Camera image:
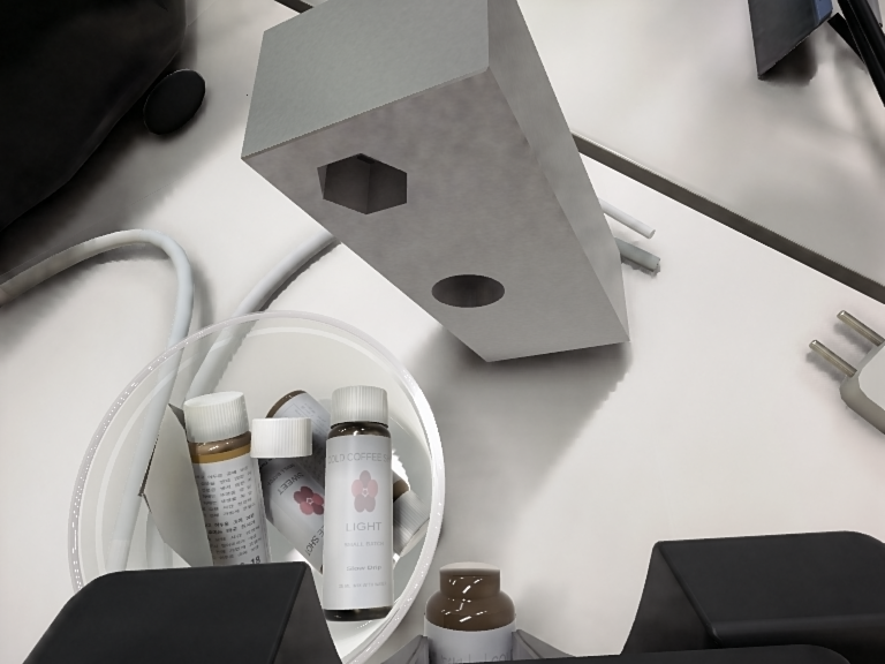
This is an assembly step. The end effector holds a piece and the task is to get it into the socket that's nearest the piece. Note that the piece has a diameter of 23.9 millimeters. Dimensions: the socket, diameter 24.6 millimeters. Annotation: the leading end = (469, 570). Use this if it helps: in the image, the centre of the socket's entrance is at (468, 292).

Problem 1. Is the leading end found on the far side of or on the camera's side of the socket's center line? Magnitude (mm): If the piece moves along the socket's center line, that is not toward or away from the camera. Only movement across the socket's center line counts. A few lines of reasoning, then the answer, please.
Leading end at (469, 570), socket at (468, 292)
Gap along the axis ≈ 87.0 mm
Pushed straight in, it lands at (468, 278)
Its miss has a component of 14.0 px towards the camera
Scale that way ≈ 1.4 px/mm
Offset = 14.0 / 1.4 = 10.0 mm
Answer: Camera's side, 10.0 mm
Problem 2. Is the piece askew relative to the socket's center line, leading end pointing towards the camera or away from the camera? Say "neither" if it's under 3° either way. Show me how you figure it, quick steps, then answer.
If it were straight, the piece would be seen about 89° from end-on
It's seen about 105° from end-on
Its tail end leans 105 - 89 = 16° away from the camera, so its leading end points towards the camera
Answer: Towards
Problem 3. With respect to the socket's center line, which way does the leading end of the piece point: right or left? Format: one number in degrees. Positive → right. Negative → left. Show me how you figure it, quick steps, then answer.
Leading end at (469, 570)
20 mm back along its center line: (470, 650)
If it were straight, that would be at (469, 656)
The difference has a component of 0.6 px right
At about 3.92 px/mm, that's 0.6 / 3.92 = 0.2 mm
Its tail end leans asin(0.2 / 20) = 1° that way, so its leading end points left
Answer: -1
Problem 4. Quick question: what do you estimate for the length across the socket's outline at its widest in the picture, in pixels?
73 px
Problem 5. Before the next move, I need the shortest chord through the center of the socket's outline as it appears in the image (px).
33 px
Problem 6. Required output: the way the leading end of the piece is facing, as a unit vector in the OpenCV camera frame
[0.00, -0.99, 0.12]
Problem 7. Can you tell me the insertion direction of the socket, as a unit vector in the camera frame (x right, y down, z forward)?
[0.02, -0.92, 0.39]
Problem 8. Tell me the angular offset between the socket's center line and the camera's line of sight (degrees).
63°
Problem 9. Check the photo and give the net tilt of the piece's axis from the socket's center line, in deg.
16°
